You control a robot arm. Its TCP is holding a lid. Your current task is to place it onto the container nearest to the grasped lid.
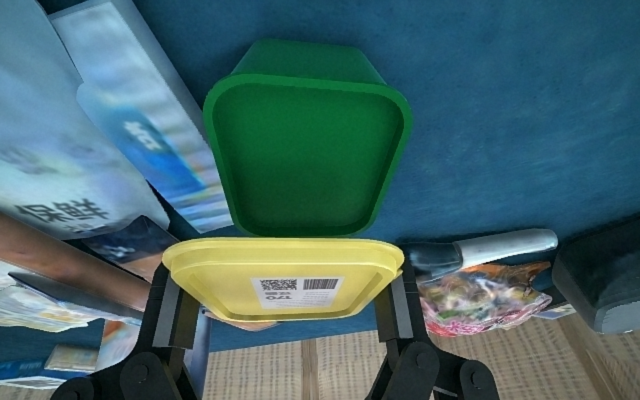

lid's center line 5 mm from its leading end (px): [290, 298]
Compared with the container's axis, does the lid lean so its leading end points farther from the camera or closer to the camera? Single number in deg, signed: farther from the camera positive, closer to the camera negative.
-8
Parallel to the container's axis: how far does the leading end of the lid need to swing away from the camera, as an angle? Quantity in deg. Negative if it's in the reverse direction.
8
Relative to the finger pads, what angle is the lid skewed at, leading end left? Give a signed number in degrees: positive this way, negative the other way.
0
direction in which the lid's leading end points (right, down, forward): [-0.04, -0.85, 0.52]
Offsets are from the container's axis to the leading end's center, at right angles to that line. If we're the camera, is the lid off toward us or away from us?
away from us
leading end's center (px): [290, 286]
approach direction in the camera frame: [-0.04, -0.77, 0.63]
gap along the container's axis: 36.1 mm
